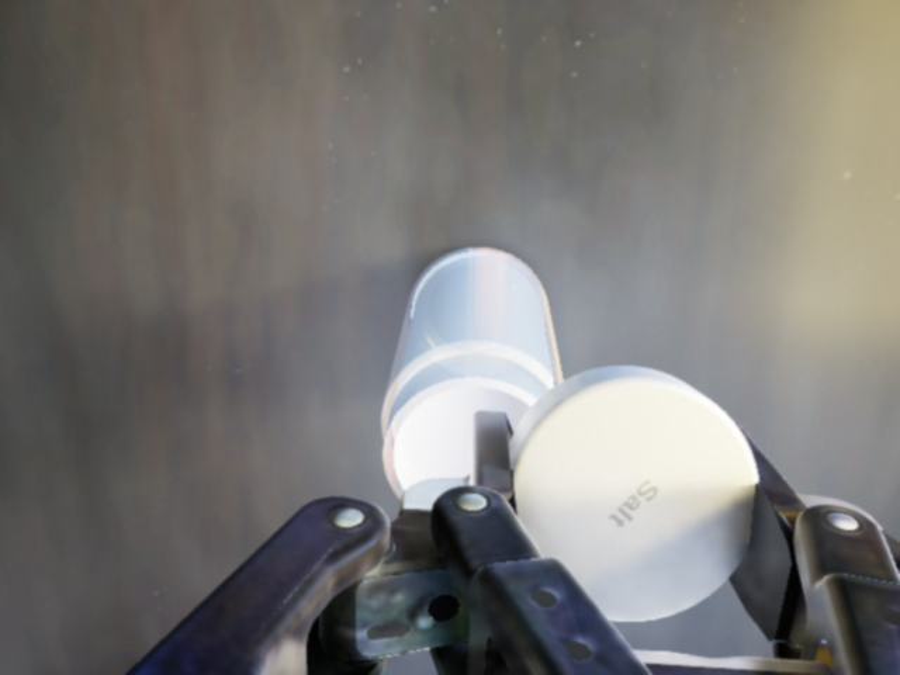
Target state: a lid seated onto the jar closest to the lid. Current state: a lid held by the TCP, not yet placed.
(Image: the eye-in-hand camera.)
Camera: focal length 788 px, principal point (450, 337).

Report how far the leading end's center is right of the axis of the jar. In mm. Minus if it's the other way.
28
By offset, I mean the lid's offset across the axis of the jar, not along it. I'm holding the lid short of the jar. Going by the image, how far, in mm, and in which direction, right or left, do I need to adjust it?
28 mm, left
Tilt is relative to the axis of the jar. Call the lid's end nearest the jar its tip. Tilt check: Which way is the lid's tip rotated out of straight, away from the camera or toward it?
The tip is rotated 16° away from the camera.
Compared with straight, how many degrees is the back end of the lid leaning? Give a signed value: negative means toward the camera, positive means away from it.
-16°
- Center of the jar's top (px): (474, 431)
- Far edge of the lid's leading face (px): (632, 589)
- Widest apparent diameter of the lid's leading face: 236 px
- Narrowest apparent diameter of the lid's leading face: 224 px
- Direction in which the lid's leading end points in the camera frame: [0.01, -0.14, 0.99]
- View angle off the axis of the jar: 31°
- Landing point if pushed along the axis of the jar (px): (599, 408)
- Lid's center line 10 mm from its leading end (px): (630, 497)
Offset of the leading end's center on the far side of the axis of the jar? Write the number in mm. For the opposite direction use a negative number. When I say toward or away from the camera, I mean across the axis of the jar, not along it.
-3
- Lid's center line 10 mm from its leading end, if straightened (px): (627, 512)
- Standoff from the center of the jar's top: 28 mm
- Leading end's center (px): (618, 480)
